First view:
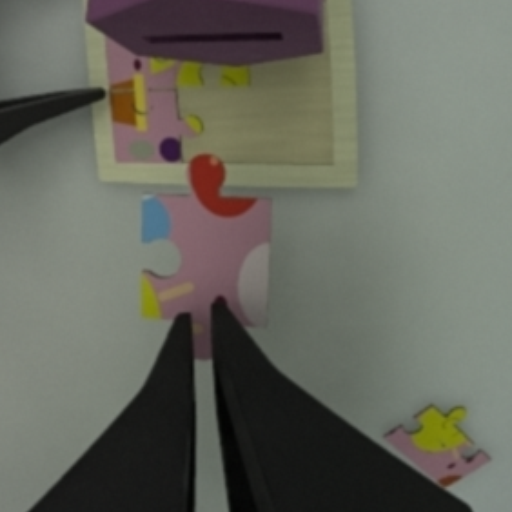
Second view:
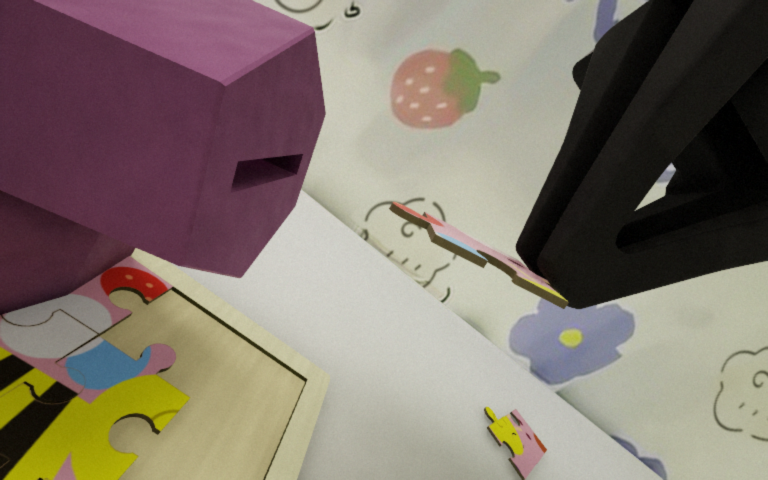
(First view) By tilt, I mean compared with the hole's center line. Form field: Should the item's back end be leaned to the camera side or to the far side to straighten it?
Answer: The back end should be leaned 3° to the camera side.
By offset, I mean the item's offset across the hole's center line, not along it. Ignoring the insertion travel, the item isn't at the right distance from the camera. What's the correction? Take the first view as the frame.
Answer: Move it farther from the camera.
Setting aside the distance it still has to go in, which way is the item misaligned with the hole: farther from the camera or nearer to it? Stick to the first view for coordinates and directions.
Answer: Nearer
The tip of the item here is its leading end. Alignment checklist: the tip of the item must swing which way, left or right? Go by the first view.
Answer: right
